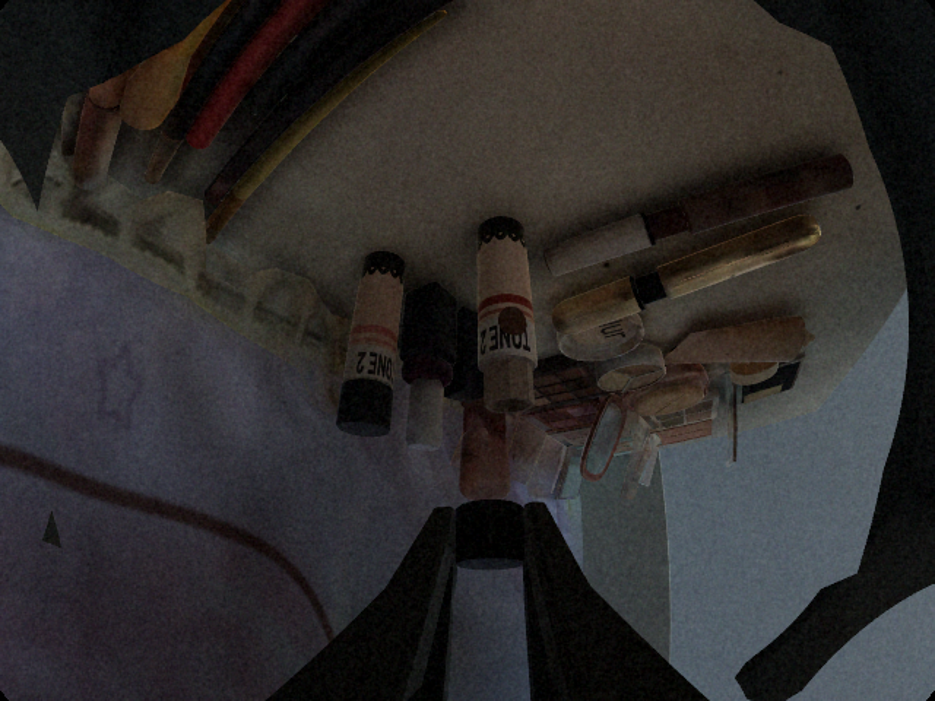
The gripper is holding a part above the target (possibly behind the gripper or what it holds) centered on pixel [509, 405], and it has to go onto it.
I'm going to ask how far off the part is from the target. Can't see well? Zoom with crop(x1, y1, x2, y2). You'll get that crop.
crop(360, 310, 630, 580)
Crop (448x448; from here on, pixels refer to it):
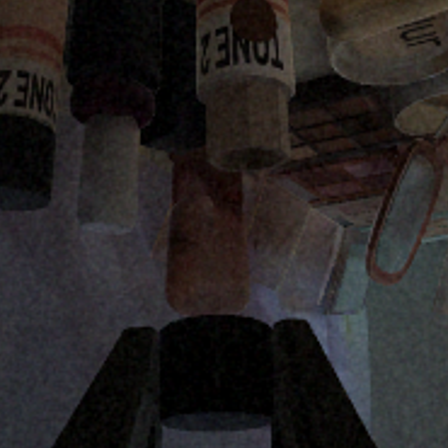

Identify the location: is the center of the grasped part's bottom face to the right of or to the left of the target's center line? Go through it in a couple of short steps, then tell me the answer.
Leading end at (216,332), target at (248,159)
Gap along the axis ≈ 31.2 mm
Pushed straight on, it lands at (214,161)
Its miss has a component of 34.5 px to the left
Scale that way ≈ 5.46 px/mm
Offset = 34.5 / 5.46 = 6.3 mm
So: Left

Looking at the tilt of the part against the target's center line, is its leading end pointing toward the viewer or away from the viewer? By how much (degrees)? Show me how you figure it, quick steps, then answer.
If it were straight, the part would be seen about 85° from end-on
It's seen about 72° from end-on
Its tail end leans 85 - 72 = 13° toward the viewer, so its leading end points away from the viewer
So: 13 deg away

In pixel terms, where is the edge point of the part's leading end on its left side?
(157,333)

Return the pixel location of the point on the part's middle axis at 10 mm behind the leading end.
(216,388)

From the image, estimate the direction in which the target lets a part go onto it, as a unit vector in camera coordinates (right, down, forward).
[0.01, -0.89, 0.46]

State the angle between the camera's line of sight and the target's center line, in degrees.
70

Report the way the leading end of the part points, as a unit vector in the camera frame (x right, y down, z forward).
[0.01, -0.75, 0.66]

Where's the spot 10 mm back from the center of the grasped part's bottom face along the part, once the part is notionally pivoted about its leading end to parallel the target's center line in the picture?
(216,389)

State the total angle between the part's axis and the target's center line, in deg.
14

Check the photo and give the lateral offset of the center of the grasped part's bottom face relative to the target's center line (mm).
6.3
